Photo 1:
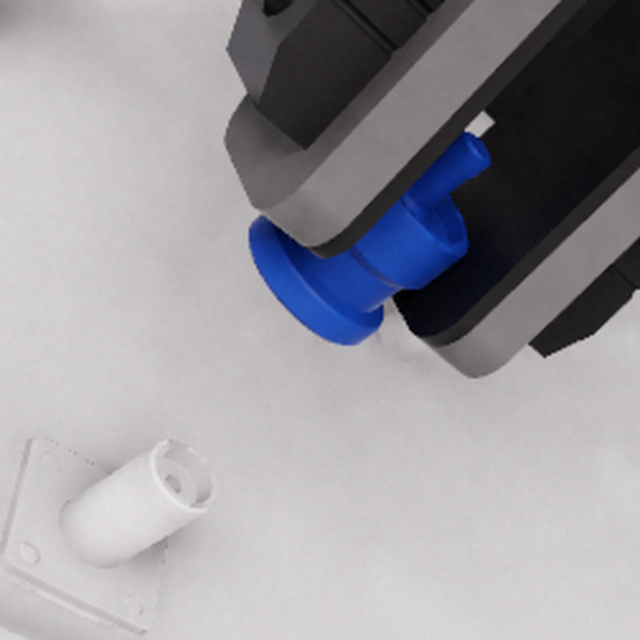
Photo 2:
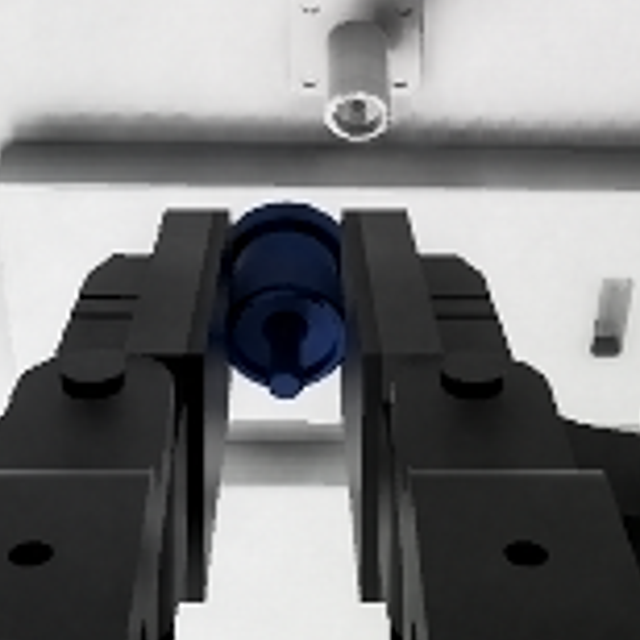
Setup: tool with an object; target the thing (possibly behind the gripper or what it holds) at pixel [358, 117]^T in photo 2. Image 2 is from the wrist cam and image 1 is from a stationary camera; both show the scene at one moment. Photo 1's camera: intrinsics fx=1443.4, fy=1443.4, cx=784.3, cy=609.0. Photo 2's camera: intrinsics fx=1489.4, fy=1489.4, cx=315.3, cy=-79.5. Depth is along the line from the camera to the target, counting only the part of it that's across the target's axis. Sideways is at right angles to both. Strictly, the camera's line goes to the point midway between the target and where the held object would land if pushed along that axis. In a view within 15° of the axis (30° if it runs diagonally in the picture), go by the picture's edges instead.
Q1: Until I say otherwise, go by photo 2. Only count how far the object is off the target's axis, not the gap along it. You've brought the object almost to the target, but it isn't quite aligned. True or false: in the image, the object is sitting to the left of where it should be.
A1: True
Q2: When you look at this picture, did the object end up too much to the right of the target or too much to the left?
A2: left
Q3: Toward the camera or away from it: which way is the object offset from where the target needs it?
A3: Toward
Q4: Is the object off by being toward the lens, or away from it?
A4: Toward the lens, 3.2 mm.
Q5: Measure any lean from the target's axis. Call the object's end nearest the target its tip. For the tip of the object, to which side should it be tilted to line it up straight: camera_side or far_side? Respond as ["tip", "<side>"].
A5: ["tip", "camera_side"]
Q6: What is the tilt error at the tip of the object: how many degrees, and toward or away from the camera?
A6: 10° away from the camera
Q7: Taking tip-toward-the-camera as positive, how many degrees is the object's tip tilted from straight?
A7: -10 degrees
